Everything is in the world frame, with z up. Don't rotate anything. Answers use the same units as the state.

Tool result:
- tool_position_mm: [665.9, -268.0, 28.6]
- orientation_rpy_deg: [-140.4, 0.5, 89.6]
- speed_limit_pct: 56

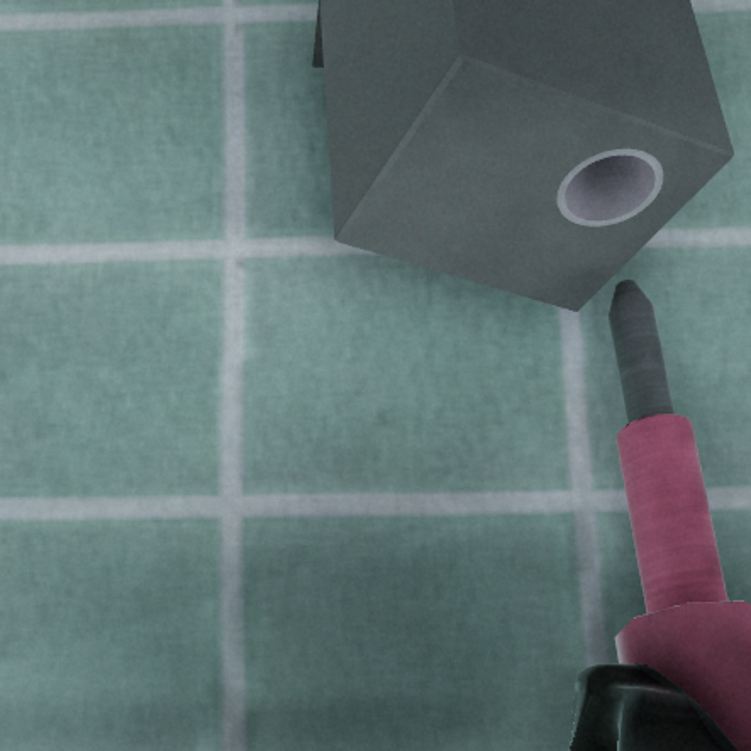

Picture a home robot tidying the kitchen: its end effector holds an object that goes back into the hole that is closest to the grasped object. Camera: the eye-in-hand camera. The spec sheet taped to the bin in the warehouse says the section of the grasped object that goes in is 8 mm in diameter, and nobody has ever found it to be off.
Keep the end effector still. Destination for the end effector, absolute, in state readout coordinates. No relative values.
[665.9, -268.0, 28.6]
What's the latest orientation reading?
[-140.4, 0.5, 89.6]
